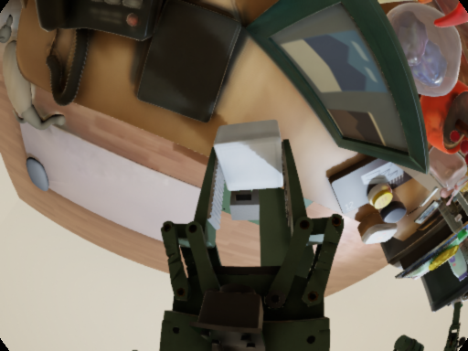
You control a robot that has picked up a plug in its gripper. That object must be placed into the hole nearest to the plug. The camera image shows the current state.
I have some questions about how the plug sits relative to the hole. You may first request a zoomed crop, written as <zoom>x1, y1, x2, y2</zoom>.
<zoom>190, 150, 290, 250</zoom>
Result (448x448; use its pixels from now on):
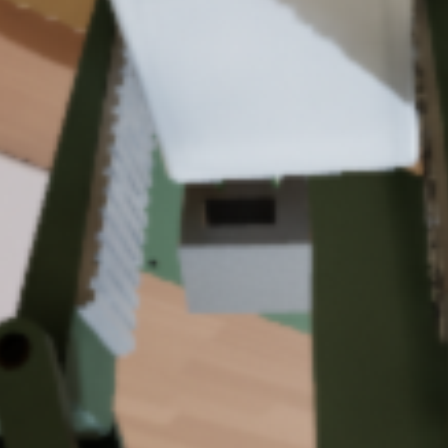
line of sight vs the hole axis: 44 degrees
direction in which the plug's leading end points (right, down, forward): [0.20, 0.71, 0.67]
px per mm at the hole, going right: 4.2
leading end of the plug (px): (249, 179)
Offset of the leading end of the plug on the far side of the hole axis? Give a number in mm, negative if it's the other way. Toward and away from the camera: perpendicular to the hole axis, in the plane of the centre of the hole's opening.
2
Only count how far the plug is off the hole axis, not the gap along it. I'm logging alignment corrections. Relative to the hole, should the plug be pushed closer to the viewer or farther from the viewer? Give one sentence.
It should be pushed closer to the viewer.
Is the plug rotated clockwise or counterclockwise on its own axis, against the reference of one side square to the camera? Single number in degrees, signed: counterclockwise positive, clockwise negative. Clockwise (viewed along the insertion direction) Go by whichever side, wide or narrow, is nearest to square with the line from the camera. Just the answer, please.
-13
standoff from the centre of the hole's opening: 8 mm
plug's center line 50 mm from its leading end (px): (208, 9)
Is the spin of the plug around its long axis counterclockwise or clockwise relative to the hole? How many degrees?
clockwise, 3 degrees
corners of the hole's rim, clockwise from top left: (203, 198), (274, 197), (275, 224), (201, 226)
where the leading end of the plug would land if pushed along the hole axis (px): (250, 203)
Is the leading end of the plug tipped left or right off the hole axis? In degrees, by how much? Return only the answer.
right, 7 degrees
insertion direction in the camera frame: [0.09, 0.77, 0.63]
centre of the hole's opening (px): (238, 211)
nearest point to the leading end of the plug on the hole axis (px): (237, 187)
